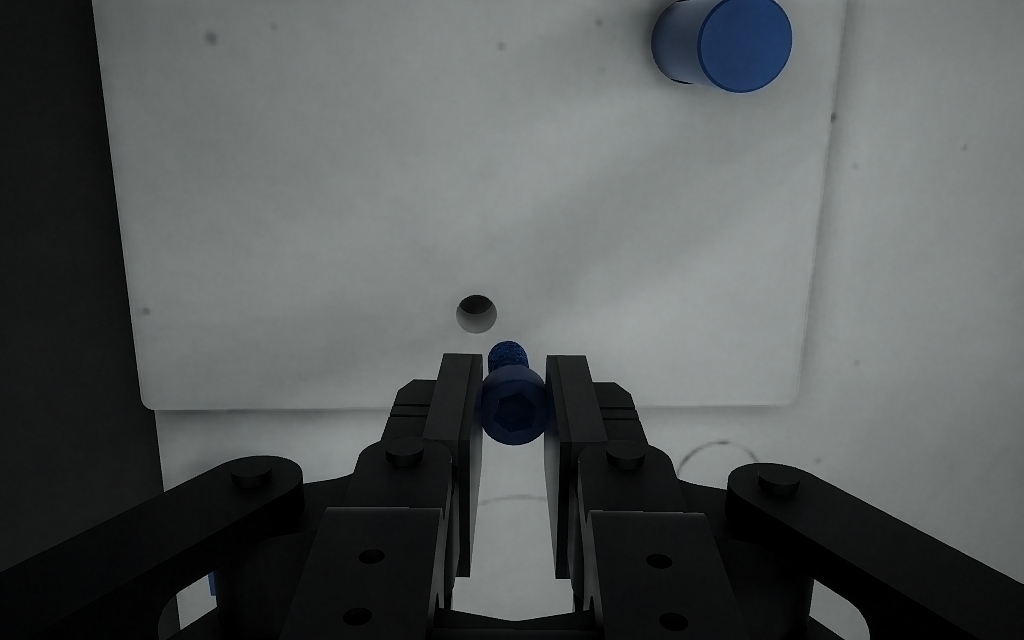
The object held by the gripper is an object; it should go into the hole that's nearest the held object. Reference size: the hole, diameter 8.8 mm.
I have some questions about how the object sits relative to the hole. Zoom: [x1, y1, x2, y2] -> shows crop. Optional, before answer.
[420, 260, 600, 440]
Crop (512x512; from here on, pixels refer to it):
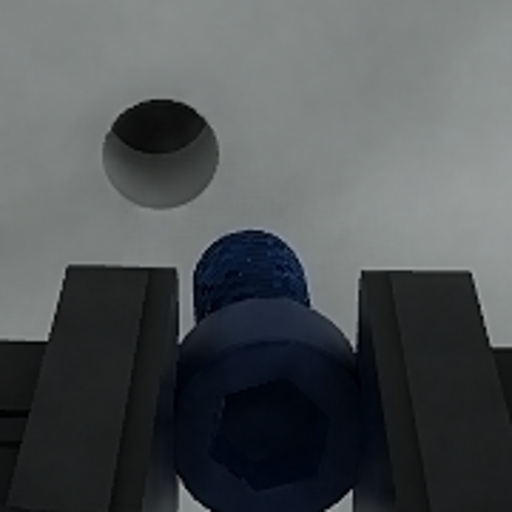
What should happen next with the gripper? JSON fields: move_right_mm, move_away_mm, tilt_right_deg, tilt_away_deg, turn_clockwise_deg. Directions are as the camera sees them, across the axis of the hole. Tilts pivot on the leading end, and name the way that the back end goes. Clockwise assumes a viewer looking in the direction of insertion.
{"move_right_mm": -5.6, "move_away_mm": -4.4, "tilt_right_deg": 0, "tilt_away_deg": 1, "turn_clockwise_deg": 0}
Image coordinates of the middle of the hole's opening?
(160, 155)
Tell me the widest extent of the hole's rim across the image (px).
114 px
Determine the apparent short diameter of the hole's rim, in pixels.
107 px
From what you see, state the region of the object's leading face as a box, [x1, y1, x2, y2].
[192, 230, 305, 335]
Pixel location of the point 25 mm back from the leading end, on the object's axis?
(267, 420)
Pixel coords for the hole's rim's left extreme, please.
(103, 161)
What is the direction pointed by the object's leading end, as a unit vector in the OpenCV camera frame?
[-0.05, -0.30, 0.95]
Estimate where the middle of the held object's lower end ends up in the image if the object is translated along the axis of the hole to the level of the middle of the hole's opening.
(236, 200)
